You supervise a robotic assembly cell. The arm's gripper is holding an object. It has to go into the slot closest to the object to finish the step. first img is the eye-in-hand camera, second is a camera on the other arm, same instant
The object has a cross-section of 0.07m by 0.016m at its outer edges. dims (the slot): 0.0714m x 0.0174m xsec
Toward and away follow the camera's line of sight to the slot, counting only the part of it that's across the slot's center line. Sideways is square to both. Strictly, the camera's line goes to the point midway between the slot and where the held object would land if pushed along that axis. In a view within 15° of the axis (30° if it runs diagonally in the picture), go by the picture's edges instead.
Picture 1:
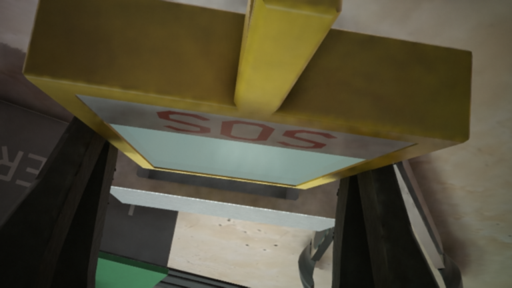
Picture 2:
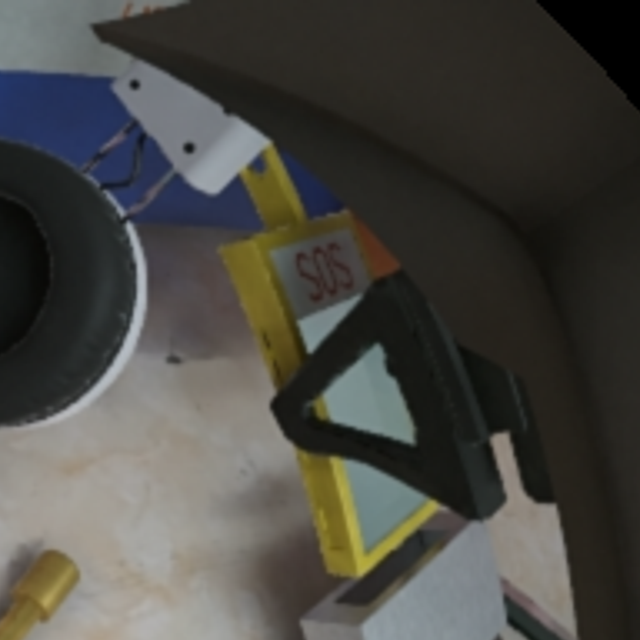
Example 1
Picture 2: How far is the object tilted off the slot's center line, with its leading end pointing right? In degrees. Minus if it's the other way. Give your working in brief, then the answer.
Leading end at [386, 539]
50 mm back along its center line: [355, 412]
If it were straight, that would be at [344, 413]
The difference has a component of 11.4 px right
At about 2.5 px/mm, that's 11.4 / 2.5 = 4.6 mm
Its tail end leans asin(4.6 / 50) = 5° that way, so its leading end points left
Final answer: -5
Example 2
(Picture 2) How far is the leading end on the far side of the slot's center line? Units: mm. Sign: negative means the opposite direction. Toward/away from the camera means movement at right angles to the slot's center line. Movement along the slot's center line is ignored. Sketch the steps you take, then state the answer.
Picture 2: leading end at [386, 539], slot at [395, 564]
Picture 1: leading end at [227, 160], slot at [221, 169]
Let g be the gap along the axis, d the offset away from picture 2's camera, and s the offset to the right in picture 2
s ≈ -0.7 mm
In picture 2 it looks 10.0 mm out along the axis: 0.94 g + 0.34 d = 10.0
In picture 1 it looks 2.0 mm across the axis (right is positive): 0.78 d + 0.63 s = 2.0
Solving: g = 9.5 mm, d = 3.1 mm
Final answer: +3.1
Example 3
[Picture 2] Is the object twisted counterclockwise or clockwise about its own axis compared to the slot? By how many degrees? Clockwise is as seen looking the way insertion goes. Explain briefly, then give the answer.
Across its leading end, its midline runs from [370, 537] to [403, 541]
Matched to the slot, that would run from [370, 536] to [403, 541]
So it's rolled about 1° counterclockwise
Final answer: Counterclockwise, 1 degree
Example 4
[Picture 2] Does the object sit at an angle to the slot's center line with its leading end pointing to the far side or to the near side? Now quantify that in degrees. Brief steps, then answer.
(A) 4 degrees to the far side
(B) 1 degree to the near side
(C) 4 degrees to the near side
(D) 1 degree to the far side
If it were straight, the object would be seen about 72° from end-on
It's seen about 68° from end-on
Its tail end leans 72 - 68 = 4° to the near side, so its leading end points to the far side
Final answer: A
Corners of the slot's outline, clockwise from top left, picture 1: [143, 138], [302, 163], [298, 201], [135, 176]
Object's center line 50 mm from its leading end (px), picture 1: [234, 139]
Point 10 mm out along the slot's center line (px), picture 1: [222, 164]
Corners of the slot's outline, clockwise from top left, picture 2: [331, 603], [418, 529], [451, 530], [367, 606]
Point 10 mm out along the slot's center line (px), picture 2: [388, 540]
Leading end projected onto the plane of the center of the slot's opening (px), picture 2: [393, 562]
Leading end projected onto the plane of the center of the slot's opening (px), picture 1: [226, 165]
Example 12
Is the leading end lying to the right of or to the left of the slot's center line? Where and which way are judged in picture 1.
Right
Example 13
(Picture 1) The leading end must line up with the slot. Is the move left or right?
Left
